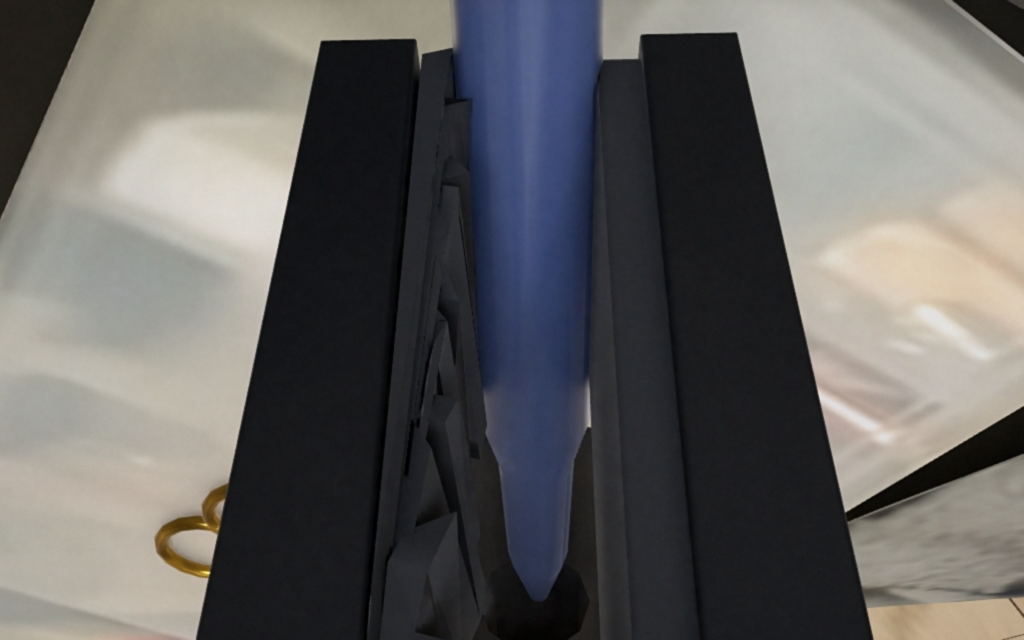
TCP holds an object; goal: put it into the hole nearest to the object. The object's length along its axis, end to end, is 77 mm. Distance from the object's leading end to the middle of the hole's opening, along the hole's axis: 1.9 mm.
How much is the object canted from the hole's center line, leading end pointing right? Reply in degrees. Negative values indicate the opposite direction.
-1
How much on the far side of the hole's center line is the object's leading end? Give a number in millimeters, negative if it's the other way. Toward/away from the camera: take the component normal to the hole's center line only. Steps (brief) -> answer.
Leading end at (538, 593), hole at (534, 601)
Gap along the axis ≈ 1.9 mm
Pushed straight in, it lands at (539, 602)
Its miss has a component of 1.8 px to the near side
Scale that way ≈ 8.47 px/mm
Offset = 1.8 / 8.47 = 0.2 mm
Final answer: -0.2
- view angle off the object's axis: 34°
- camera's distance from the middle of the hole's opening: 11.7 cm
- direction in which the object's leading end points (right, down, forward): [0.03, 0.75, 0.66]
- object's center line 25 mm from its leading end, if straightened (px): (532, 451)
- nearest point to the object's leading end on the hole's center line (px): (534, 592)
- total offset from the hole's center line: 0.5 mm
